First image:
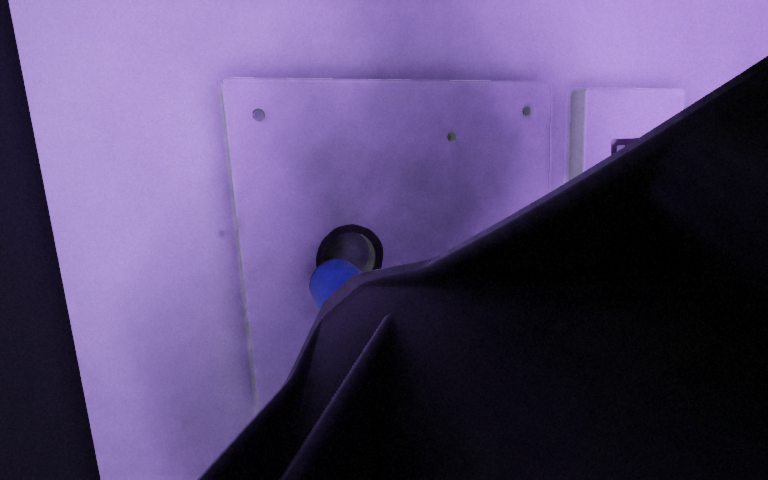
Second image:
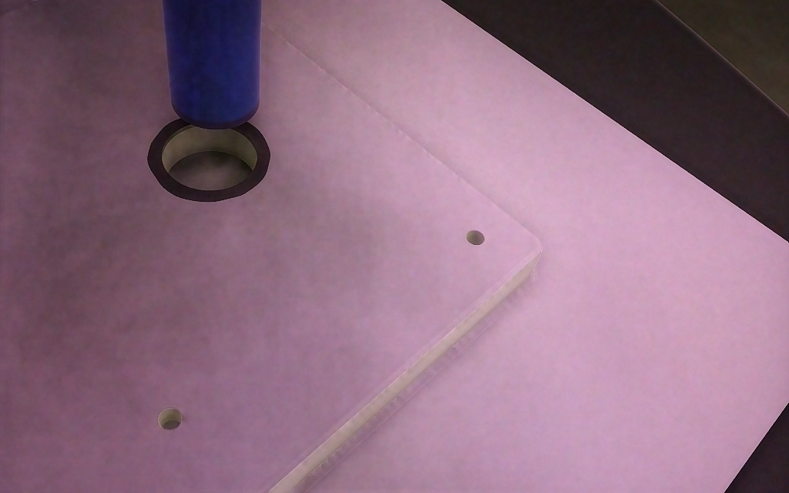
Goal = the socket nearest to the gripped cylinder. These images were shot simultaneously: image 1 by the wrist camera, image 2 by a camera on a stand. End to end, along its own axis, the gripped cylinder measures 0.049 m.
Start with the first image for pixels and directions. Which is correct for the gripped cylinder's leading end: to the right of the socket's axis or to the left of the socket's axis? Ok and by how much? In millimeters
Left, 6.1 mm
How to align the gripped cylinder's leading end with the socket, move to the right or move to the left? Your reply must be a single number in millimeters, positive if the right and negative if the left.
6.1
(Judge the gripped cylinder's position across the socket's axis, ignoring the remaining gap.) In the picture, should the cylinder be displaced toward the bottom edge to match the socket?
No
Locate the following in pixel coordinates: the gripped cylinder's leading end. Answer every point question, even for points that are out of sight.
(335, 284)
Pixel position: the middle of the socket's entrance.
(350, 258)
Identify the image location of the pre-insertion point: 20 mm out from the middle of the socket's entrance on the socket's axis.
(368, 273)
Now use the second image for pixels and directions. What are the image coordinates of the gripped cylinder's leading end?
(215, 100)
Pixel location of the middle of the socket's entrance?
(210, 154)
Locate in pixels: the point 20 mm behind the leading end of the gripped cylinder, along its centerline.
(212, 11)
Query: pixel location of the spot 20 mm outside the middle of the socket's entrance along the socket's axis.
(206, 71)
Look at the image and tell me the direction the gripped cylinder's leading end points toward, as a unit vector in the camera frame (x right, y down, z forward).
[-0.14, 0.60, 0.79]
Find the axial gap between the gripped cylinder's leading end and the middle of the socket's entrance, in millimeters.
5.2 mm
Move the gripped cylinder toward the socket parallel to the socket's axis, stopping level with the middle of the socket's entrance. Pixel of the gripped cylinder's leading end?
(216, 120)
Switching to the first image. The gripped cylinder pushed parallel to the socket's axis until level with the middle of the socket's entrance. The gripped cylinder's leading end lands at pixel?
(331, 279)
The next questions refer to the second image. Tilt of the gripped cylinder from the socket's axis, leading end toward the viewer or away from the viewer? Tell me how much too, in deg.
0°
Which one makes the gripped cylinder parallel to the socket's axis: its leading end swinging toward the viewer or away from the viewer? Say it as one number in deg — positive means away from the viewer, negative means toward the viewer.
0
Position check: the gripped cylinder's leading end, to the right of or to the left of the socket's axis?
Right
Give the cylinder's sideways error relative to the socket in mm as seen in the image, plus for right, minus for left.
+1.4 mm
